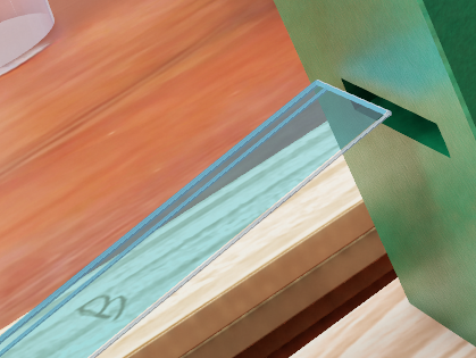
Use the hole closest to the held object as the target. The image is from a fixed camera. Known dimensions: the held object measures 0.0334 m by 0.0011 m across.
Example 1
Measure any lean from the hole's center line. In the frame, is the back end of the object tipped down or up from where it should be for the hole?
down

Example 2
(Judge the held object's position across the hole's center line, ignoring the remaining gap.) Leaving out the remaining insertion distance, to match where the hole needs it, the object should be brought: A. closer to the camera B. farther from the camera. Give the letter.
A

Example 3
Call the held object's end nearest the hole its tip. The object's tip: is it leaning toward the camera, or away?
toward

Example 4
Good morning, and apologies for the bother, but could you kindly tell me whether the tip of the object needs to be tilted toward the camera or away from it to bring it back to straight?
Away

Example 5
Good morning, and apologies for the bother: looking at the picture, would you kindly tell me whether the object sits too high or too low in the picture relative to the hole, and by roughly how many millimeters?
Too high, by 7 mm
